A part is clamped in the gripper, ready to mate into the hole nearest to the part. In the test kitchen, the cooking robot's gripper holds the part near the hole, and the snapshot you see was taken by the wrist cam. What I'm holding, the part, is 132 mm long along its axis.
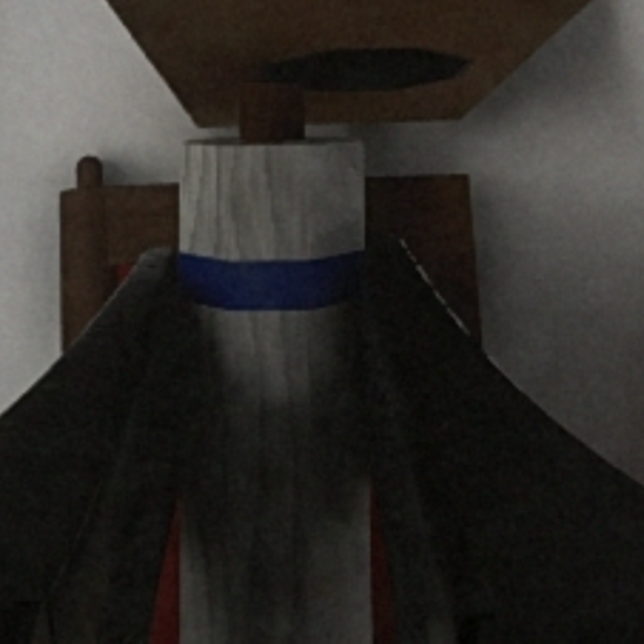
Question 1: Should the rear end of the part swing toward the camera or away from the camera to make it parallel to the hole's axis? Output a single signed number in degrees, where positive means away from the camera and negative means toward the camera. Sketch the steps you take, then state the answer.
If it were straight, the part would be seen about 78° from end-on
It's seen about 89° from end-on
Its rear end leans 89 - 78 = 11° away from the camera, so its leading end points toward the camera
Answer: -11
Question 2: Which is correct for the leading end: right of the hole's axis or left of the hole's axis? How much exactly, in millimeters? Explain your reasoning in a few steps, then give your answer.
Leading end at (271, 80), hole at (366, 72)
Gap along the axis ≈ 1.5 mm
Pushed straight in, it lands at (271, 70)
Its miss has a component of 94.6 px left
Scale that way ≈ 7.2 px/mm
Offset = 94.6 / 7.2 = 13.1 mm
Answer: 13.1 mm left
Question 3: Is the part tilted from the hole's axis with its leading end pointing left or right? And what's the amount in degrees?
1 deg right
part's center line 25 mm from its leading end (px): (273, 266)
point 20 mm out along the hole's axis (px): (373, 217)
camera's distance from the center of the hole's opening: 12.6 cm
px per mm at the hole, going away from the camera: 1.5
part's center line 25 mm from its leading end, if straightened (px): (275, 270)
